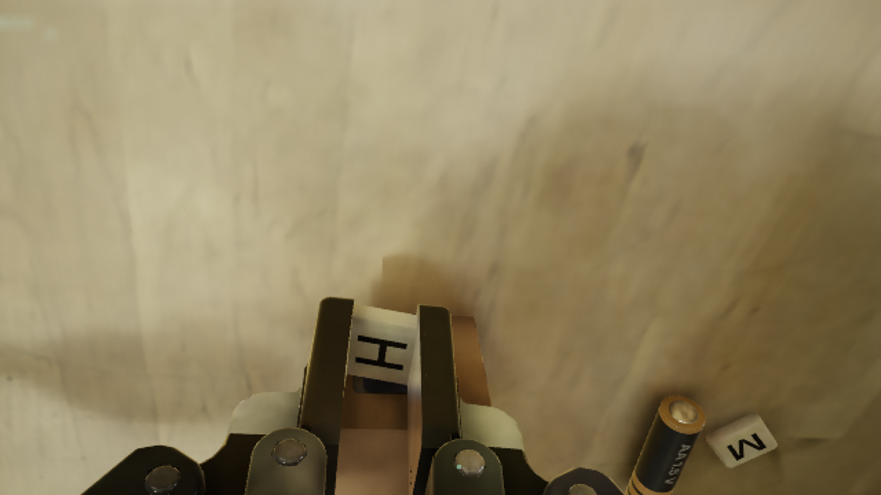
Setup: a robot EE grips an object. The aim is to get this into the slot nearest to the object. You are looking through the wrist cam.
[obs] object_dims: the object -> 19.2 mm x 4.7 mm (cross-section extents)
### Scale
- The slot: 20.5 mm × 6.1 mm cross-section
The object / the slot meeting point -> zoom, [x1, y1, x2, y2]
[240, 205, 530, 495]
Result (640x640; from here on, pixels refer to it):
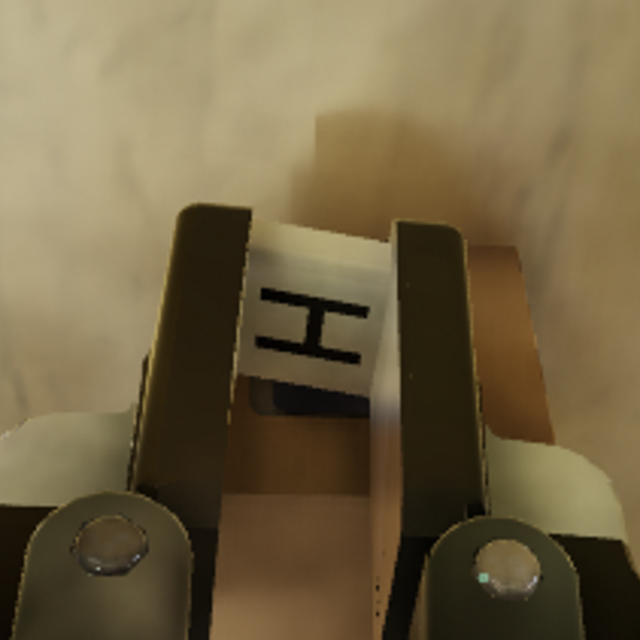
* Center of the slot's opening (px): (365, 392)
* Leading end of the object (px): (304, 373)
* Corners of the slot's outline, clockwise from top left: (272, 368), (454, 374), (460, 416), (272, 410)
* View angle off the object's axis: 42 degrees
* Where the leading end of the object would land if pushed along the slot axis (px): (302, 388)

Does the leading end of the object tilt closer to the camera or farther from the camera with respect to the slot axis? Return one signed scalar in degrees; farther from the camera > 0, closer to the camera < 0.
+1

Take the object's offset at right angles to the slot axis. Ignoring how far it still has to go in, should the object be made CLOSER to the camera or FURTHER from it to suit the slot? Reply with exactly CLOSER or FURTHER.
FURTHER

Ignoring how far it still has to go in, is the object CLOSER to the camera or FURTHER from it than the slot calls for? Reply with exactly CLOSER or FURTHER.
CLOSER

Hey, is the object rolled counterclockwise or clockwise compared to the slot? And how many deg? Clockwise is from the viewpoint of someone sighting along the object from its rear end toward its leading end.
Clockwise, 11 degrees

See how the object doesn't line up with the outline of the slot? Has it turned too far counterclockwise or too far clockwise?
clockwise

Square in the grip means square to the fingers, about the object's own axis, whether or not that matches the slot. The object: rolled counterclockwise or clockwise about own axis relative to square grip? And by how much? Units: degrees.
Clockwise, 8 degrees
